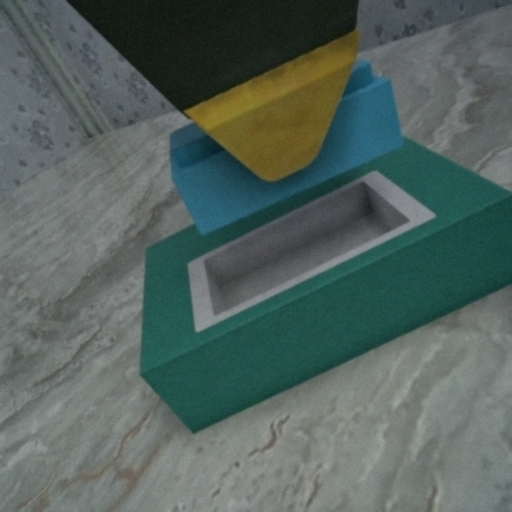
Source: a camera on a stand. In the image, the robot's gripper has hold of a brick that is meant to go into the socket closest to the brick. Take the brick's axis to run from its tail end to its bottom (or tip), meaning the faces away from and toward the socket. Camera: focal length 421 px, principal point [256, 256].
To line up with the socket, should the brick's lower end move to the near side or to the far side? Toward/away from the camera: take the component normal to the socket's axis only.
near side
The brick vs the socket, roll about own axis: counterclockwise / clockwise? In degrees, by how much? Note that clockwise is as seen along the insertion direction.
counterclockwise, 1°
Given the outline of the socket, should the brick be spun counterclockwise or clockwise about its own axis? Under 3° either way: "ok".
ok
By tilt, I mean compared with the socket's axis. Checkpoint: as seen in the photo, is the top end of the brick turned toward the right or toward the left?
right
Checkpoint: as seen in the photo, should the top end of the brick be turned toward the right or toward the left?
left
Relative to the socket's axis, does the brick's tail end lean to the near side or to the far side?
far side
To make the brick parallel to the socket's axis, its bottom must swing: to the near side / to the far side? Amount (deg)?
far side, 4°
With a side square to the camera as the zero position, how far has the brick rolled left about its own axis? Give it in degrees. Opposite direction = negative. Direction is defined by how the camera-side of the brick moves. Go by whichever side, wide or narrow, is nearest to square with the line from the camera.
-9
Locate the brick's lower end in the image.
[288, 175]
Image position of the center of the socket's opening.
[295, 242]
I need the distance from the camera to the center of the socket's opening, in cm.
14.4 cm
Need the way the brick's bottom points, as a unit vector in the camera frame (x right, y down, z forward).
[0.36, 0.80, 0.48]
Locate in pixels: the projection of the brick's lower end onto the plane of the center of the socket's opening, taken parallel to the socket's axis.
[311, 229]
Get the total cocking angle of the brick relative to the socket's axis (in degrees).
5°
